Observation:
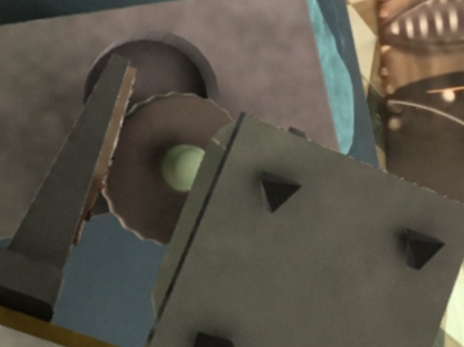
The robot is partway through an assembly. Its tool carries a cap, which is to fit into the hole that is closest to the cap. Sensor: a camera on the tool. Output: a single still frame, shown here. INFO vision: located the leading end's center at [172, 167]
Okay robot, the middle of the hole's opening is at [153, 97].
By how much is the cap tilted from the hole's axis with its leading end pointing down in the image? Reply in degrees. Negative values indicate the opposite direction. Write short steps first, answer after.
Leading end at [172, 167]
20 mm back along its center line: [188, 167]
If it were straight, that would be at [187, 166]
The difference has a component of 1.2 px down in the image
At about 4.68 px/mm, that's 1.2 / 4.68 = 0.3 mm
Its rear end leans asin(0.3 / 20) = 1° that way, so its leading end points up in the image
Answer: -1
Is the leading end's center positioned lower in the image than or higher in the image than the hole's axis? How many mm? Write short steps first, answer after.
Leading end at [172, 167], hole at [153, 97]
Gap along the axis ≈ 15.2 mm
Pushed straight in, it lands at [163, 167]
Its miss has a component of 70.1 px down in the image
Scale that way ≈ 3.8 px/mm
Offset = 70.1 / 3.8 = 18.4 mm
Answer: 18.4 mm lower
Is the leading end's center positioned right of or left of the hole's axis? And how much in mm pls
3.4 mm right
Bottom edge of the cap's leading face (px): [170, 244]
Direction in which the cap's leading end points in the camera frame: [-0.28, 0.23, 0.93]
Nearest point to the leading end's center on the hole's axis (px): [161, 91]
